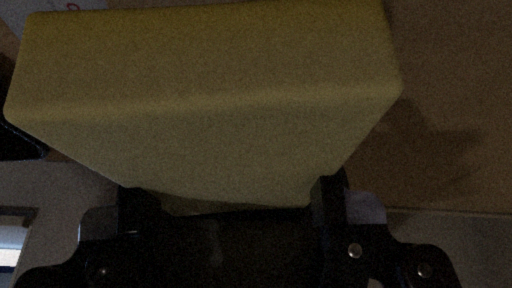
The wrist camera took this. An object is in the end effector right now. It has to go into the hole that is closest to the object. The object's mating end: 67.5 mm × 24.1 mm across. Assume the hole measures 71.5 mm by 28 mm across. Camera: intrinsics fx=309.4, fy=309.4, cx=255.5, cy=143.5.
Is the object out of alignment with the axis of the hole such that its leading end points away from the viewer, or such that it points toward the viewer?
away
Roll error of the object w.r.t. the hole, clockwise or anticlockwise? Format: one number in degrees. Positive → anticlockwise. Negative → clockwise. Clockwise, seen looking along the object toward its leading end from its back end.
6
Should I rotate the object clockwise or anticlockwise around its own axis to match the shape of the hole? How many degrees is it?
clockwise, 6 degrees
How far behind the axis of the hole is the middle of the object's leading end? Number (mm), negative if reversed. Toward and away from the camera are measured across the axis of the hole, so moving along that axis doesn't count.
0.3
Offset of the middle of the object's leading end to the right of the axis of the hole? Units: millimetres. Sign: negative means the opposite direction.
3.0
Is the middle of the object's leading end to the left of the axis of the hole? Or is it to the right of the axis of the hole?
right
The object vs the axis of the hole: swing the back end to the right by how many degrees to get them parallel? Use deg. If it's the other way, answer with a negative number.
1
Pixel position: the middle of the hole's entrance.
(233, 192)
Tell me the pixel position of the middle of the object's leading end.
(238, 189)
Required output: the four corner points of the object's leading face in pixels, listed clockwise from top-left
(174, 172), (300, 164), (305, 208), (173, 216)
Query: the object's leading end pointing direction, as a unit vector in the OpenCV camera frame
[0.01, 0.36, 0.93]
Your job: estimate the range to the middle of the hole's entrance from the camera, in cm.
16.2 cm
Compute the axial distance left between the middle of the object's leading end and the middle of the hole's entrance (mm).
1.8 mm
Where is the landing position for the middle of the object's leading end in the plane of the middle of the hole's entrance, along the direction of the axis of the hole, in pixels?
(238, 190)
